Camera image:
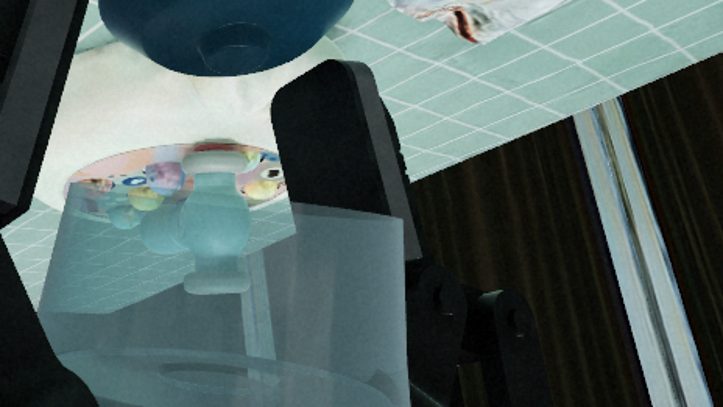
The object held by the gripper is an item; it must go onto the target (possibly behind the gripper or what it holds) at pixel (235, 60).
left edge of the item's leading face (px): (72, 184)
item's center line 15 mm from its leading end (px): (225, 307)
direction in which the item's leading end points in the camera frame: [0.11, -0.99, 0.11]
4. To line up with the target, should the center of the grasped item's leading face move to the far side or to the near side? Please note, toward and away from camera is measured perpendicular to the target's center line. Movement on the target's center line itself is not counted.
far side
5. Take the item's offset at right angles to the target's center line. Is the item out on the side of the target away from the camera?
No
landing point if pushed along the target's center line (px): (220, 51)
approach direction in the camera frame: [-0.11, -0.93, 0.36]
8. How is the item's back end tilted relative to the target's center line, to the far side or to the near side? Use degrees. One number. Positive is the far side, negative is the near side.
15
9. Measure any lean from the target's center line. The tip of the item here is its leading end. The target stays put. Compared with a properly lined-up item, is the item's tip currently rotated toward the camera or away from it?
The tip is rotated 15° toward the camera.
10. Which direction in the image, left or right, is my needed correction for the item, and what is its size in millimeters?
Right, 2.2 mm
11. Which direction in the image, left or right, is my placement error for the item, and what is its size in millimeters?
Left, 2.2 mm
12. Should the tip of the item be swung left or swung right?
It should be swung left.
